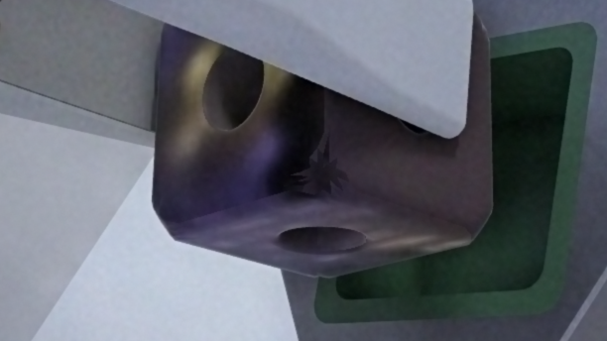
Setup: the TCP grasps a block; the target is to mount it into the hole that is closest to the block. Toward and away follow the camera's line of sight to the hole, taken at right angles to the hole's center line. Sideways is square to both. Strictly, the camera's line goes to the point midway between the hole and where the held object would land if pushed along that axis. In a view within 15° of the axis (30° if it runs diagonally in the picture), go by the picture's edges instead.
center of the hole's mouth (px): (451, 175)
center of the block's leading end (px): (407, 151)
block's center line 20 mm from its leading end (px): (310, 115)
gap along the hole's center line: 10.0 mm
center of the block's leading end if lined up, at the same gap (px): (411, 148)
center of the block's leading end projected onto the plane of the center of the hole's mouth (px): (447, 178)
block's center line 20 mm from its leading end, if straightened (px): (320, 94)
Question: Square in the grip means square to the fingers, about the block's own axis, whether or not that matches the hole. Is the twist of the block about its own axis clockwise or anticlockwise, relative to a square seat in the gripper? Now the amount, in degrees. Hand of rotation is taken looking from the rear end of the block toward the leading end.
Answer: anticlockwise, 6°
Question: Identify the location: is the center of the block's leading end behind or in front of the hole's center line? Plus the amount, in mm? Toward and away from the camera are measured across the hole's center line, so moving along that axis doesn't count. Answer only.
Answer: behind, 0.3 mm
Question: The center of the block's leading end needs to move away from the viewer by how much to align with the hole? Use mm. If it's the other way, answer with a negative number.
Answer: -0.3
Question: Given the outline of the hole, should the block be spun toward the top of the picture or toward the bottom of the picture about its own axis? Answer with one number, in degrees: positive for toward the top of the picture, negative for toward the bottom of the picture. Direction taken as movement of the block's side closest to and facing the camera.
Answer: -6
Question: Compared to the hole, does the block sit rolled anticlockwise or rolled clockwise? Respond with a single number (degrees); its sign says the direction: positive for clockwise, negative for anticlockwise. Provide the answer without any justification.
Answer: -6
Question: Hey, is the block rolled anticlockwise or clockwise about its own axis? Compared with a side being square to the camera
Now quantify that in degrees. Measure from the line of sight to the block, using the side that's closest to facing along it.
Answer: anticlockwise, 28°
